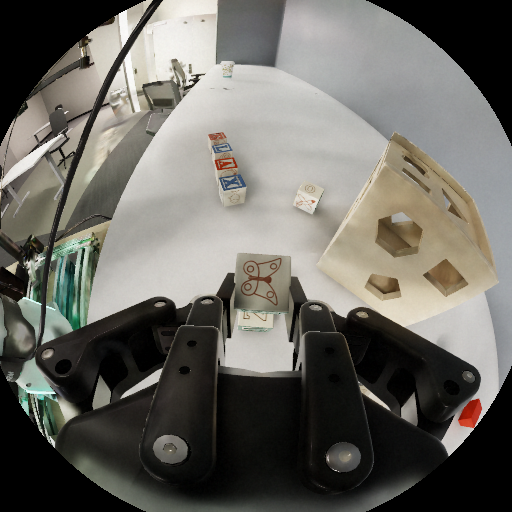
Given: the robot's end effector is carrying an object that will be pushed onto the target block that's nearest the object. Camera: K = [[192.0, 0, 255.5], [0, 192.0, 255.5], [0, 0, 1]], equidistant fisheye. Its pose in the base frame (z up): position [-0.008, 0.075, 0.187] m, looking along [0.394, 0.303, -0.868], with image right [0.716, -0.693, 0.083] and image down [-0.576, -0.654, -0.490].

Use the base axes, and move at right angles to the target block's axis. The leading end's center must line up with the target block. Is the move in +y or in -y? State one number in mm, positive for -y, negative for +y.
+2.6

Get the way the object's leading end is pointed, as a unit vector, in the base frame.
[0.19, 0.05, -0.98]

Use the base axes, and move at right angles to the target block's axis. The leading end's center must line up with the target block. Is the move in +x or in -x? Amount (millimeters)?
3.1 mm -x

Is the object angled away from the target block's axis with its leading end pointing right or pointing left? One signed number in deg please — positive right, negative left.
+2.3

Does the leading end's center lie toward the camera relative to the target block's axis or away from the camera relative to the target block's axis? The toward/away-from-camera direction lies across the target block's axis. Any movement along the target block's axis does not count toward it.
Away

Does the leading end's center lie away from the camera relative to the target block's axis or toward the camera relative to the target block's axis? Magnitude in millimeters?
3.9 mm away

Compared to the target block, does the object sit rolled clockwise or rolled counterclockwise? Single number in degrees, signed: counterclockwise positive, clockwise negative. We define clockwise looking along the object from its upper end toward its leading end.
-0.2

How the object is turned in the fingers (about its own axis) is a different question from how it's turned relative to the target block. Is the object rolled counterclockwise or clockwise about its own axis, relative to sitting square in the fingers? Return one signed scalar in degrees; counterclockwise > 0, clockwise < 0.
-0.7

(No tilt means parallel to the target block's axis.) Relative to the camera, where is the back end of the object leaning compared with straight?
Toward the camera

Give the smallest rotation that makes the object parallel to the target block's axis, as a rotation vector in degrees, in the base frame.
[-3, 11, 0]

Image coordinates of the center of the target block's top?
[256, 309]

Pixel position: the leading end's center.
[262, 290]

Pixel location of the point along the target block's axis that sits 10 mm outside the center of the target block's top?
[258, 306]

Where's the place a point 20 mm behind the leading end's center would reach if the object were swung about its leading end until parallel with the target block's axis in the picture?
[266, 279]

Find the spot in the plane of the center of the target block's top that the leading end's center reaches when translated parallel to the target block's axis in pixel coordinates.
[257, 304]
